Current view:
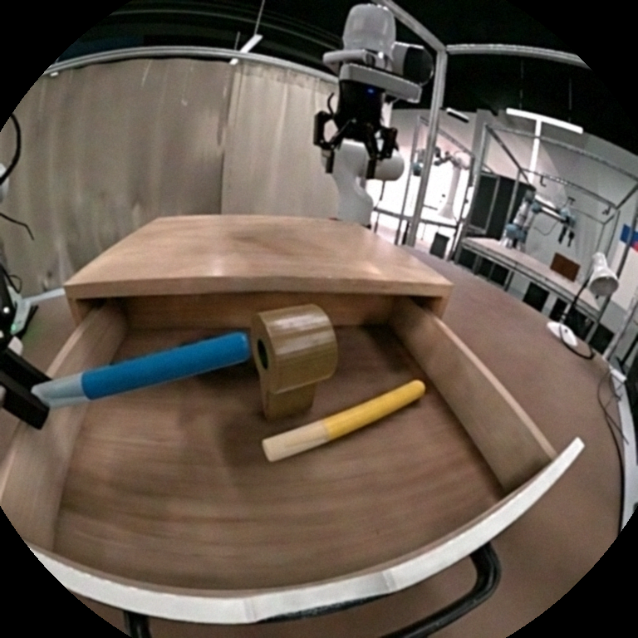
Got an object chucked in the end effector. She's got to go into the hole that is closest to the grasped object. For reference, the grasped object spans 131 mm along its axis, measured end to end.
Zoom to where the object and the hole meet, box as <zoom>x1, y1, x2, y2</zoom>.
<zoom>140, 260, 330, 450</zoom>
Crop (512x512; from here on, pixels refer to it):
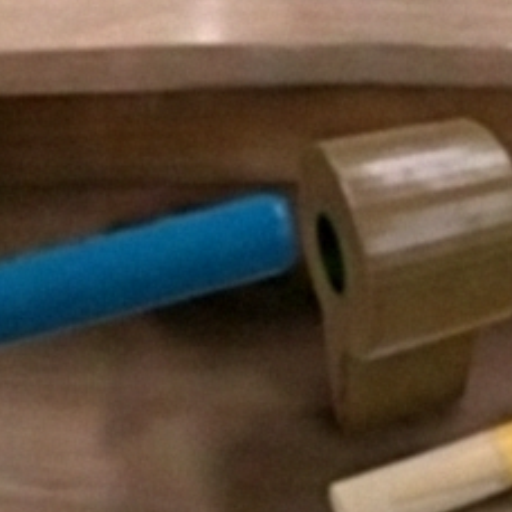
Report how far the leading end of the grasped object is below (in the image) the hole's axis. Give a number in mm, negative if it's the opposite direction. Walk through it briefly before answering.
Leading end at [291, 226], hole at [330, 253]
Gap along the axis ≈ 9.2 mm
Pushed straight in, it lands at [336, 217]
Its miss has a component of 33.5 px up in the image
Scale that way ≈ 4.95 px/mm
Offset = 33.5 / 4.95 = 6.8 mm
Answer: -6.8
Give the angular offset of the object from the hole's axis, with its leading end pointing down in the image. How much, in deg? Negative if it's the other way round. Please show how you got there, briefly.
Leading end at [291, 226]
50 mm back along its center line: [40, 292]
If it were straight, that would be at [34, 278]
The difference has a component of 14.3 px down in the image
At about 5.56 px/mm, that's 14.3 / 5.56 = 2.6 mm
Its back end leans asin(2.6 / 50) = 3° that way, so its leading end points up in the image
Answer: -3
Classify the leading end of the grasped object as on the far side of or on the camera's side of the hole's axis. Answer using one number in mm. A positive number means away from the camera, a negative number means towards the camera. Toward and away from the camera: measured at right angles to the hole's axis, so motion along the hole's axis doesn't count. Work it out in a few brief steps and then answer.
Leading end at [291, 226], hole at [330, 253]
Gap along the axis ≈ 9.2 mm
Pushed straight in, it lands at [336, 217]
Its miss has a component of 13.9 px towards the camera
Scale that way ≈ 1.29 px/mm
Offset = 13.9 / 1.29 = 10.8 mm
Answer: -10.8
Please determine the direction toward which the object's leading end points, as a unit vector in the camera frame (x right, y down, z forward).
[0.88, -0.23, 0.42]
